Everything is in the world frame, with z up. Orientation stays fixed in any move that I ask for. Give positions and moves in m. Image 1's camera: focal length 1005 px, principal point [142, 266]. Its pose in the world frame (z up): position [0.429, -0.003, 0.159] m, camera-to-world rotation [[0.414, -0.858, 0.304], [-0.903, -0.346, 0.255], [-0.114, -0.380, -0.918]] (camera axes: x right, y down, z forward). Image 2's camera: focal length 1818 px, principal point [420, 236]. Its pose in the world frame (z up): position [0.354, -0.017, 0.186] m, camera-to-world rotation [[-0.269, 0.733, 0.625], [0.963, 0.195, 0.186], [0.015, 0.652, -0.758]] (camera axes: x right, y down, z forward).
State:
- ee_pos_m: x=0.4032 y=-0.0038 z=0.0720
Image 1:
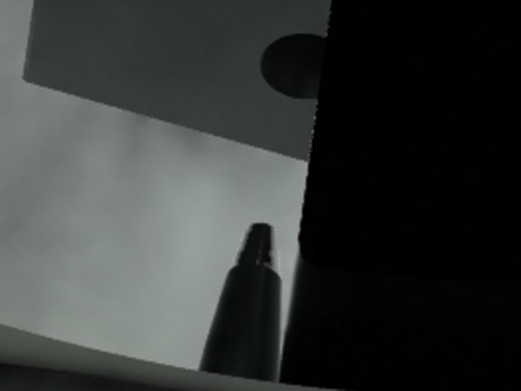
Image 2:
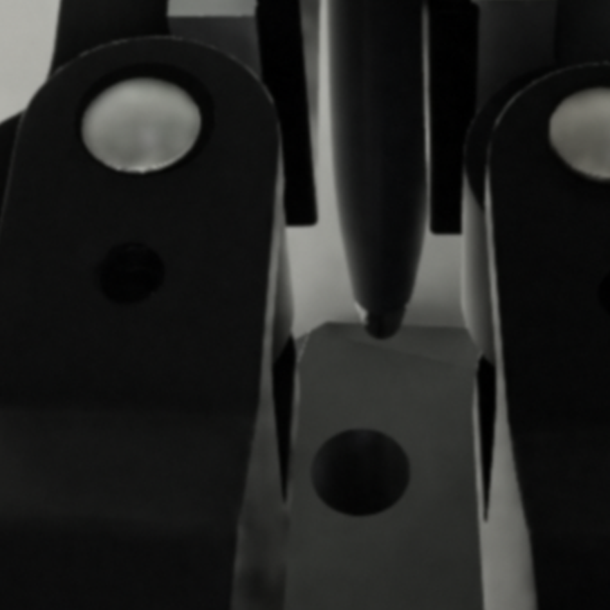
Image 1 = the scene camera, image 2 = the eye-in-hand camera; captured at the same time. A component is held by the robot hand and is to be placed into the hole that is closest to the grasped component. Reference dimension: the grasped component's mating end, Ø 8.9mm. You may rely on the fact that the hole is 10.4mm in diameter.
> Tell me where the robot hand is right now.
x=0.4032 y=-0.0038 z=0.0720
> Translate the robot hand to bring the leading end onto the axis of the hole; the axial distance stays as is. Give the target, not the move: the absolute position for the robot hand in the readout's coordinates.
x=0.4047 y=-0.0058 z=0.0761
